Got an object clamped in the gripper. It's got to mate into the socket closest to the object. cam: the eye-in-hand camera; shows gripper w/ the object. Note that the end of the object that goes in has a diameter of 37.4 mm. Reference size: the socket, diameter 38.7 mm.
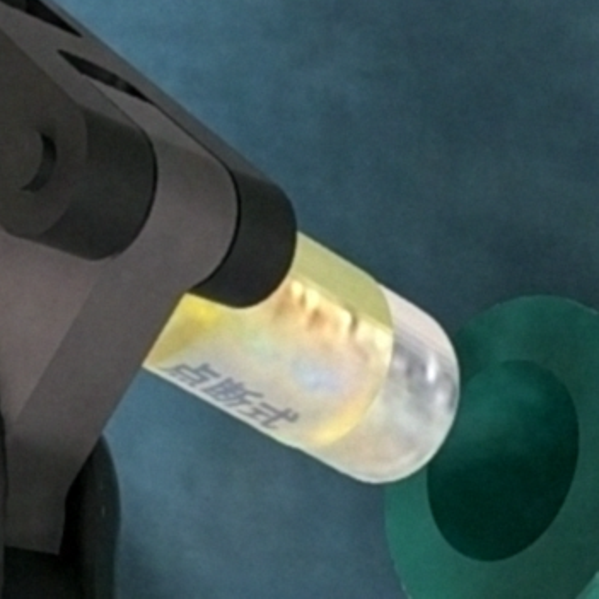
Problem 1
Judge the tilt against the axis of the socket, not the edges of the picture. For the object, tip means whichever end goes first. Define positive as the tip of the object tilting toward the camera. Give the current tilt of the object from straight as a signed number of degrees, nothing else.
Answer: -12
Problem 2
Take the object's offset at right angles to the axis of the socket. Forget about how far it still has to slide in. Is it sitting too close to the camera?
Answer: No
